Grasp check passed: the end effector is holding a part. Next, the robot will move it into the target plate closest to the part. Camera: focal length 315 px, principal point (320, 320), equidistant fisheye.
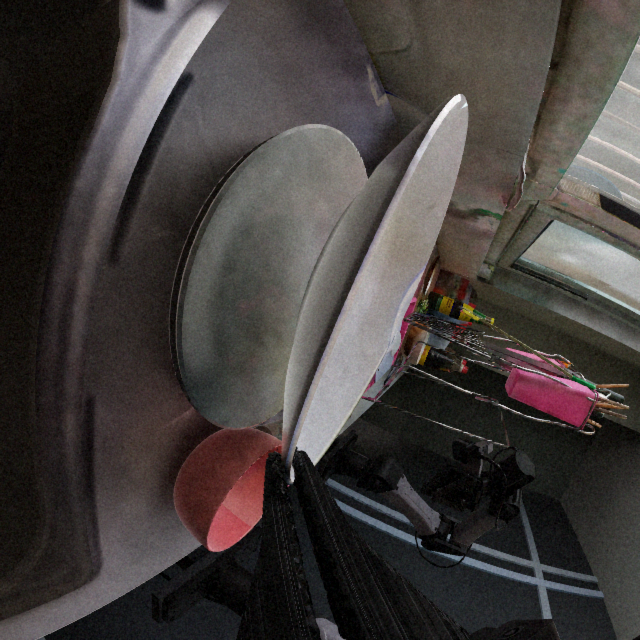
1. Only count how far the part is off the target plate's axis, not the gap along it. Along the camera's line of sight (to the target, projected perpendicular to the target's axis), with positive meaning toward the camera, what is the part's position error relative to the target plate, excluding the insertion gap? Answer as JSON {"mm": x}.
{"mm": 26}
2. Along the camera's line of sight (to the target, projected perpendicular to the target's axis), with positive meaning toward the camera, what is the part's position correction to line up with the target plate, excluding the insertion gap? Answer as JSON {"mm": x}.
{"mm": -26}
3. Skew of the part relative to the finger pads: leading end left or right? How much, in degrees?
Left, 46°
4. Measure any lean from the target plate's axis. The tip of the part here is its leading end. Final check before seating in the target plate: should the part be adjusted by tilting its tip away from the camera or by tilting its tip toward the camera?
It should be adjusted by tilting its tip 5° away from the camera.
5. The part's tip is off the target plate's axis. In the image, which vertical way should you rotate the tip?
Down
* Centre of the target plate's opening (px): (306, 289)
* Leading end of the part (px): (349, 278)
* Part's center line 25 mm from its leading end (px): (392, 297)
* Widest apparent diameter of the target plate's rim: 301 px
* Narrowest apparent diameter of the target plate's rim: 155 px
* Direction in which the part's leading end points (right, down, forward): [-0.86, -0.43, 0.28]
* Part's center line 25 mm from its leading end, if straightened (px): (393, 293)
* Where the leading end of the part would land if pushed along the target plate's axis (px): (294, 259)
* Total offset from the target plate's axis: 30 mm
